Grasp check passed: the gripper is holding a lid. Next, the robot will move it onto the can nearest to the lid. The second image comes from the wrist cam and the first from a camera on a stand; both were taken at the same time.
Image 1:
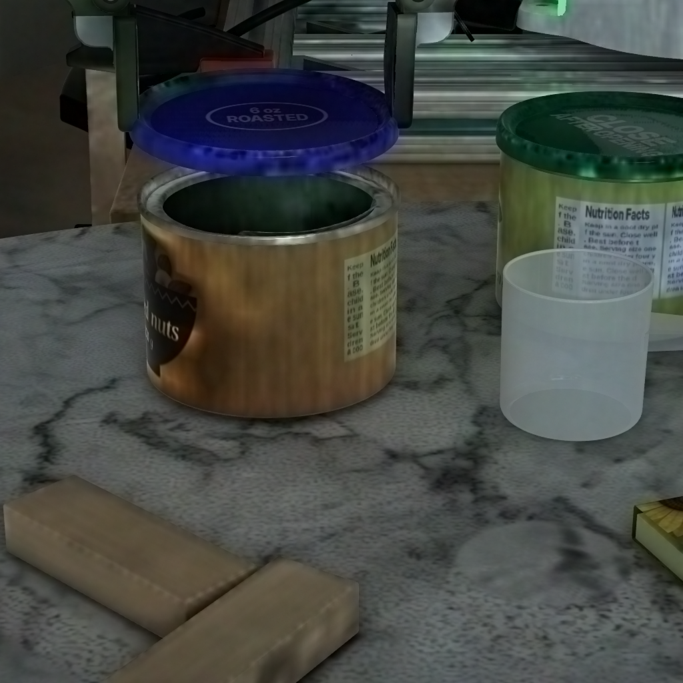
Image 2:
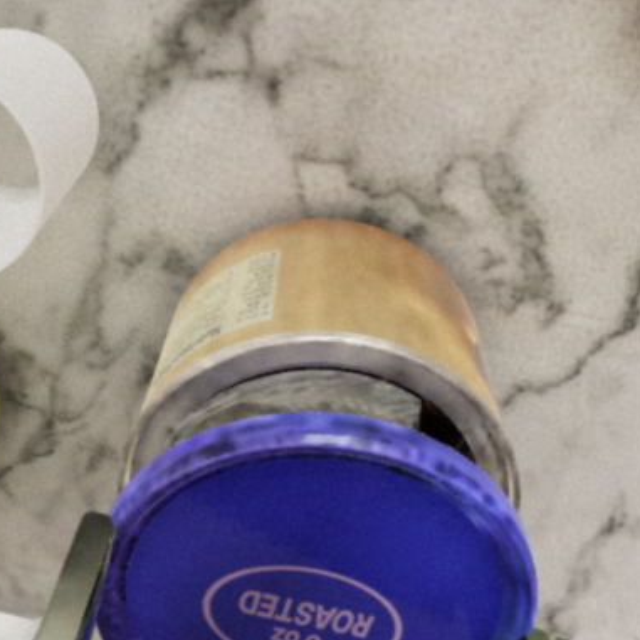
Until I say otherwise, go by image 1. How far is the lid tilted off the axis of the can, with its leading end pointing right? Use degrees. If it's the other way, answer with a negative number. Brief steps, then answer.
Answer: Leading end at [264, 130]
10 mm back along its center line: [264, 100]
If it were straight, that would be at [263, 99]
The difference has a component of 0.6 px right
At about 3.13 px/mm, that's 0.6 / 3.13 = 0.2 mm
Its back end leans asin(0.2 / 10) = 1° that way, so its leading end points left
=> -1
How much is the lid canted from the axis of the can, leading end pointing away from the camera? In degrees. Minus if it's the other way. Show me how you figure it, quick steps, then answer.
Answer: Leading end at [264, 130]
10 mm back along its center line: [264, 100]
If it were straight, that would be at [263, 99]
The difference has a component of 0.3 px closer to the camera
At about 0.86 px/mm, that's 0.3 / 0.86 = 0.3 mm
Its back end leans asin(0.3 / 10) = 2° that way, so its leading end points farther from the camera
=> 2
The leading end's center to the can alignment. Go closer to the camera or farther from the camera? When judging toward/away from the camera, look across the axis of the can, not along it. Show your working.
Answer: Image 1: leading end at [264, 130], can at [269, 192]
Image 2: leading end at [313, 599], can at [318, 516]
Let g be the gap along the axis, d the offset away from image 1's camera, and s the offset to the right in image 1
s ≈ -1.2 mm
In image 1 it looks 20.0 mm out along the axis: 0.95 g + 0.32 d = 20.0
In image 2 it looks 16.2 mm out along the axis: 0.66 g + 0.71 d - 0.25 s = 16.2
Solving: g = 19.7 mm, d = 4.1 mm
=> Closer
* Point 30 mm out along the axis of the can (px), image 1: [267, 102]
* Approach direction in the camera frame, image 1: [0.00, 0.92, 0.39]
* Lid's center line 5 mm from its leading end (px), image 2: [312, 617]
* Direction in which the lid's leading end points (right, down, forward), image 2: [0.10, -0.51, 0.85]
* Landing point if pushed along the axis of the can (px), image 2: [316, 531]
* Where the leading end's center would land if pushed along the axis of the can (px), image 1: [265, 188]
